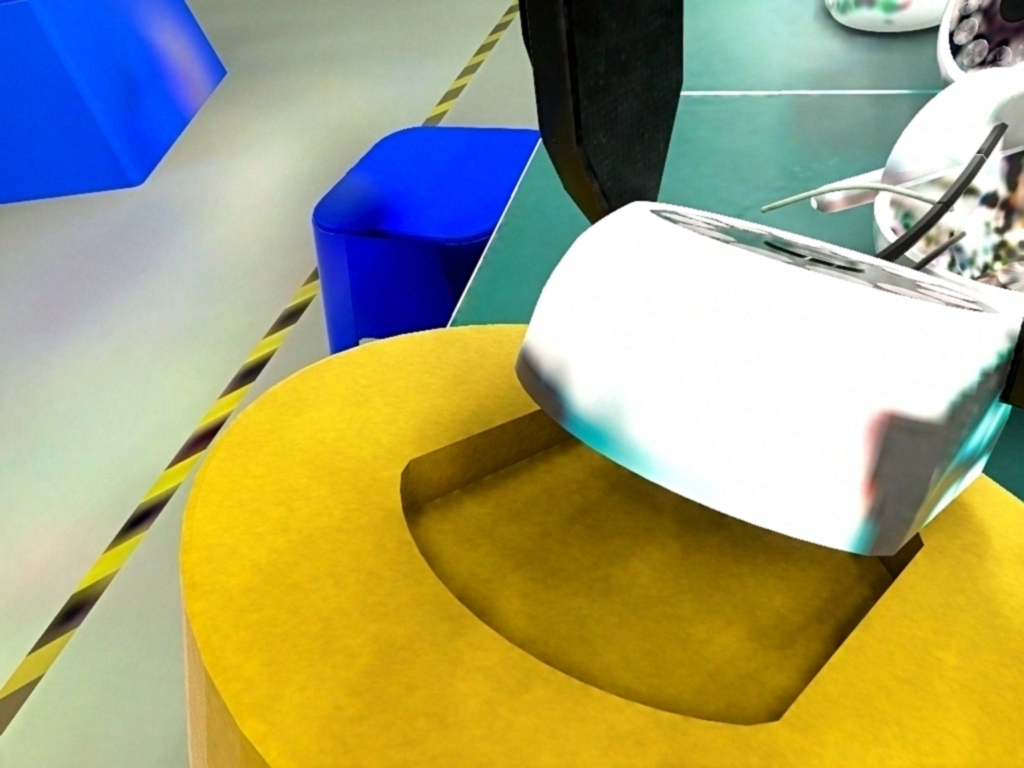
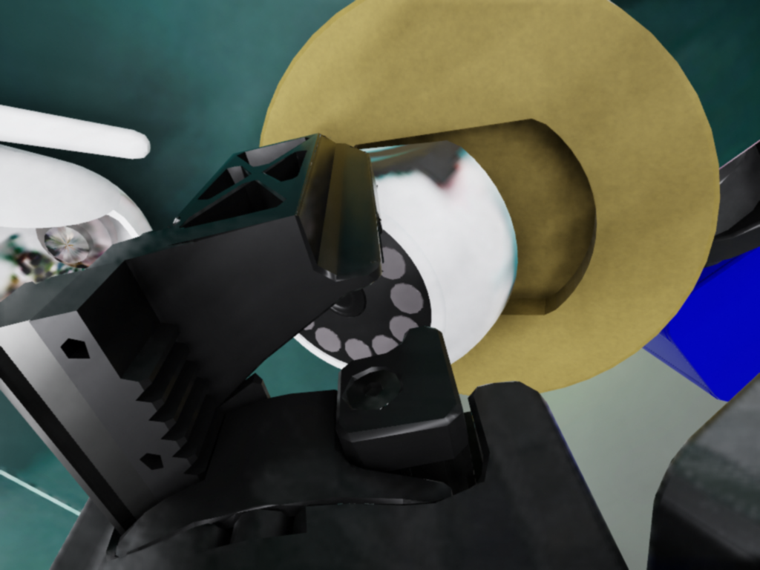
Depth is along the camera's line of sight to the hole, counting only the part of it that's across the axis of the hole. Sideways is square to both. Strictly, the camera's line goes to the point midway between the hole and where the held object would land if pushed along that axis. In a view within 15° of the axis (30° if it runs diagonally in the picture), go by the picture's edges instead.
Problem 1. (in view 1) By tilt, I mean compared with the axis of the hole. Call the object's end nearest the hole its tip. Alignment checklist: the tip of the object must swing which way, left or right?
right
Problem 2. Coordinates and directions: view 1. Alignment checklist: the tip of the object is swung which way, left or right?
left
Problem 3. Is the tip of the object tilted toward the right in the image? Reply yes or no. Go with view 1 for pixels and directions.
no
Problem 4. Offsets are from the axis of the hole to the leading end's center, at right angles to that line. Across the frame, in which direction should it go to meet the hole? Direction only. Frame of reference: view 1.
left
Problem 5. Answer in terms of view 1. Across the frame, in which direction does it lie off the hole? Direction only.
right
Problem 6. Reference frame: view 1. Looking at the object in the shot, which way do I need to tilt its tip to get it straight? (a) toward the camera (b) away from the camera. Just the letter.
b
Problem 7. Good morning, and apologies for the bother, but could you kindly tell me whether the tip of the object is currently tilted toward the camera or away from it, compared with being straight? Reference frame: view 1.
Toward
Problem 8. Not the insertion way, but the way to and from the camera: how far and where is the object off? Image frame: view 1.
17 mm too far from the camera
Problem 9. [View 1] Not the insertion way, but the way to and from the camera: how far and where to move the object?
17 mm closer to the camera
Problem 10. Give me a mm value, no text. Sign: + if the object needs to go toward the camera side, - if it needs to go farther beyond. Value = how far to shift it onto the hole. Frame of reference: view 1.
17
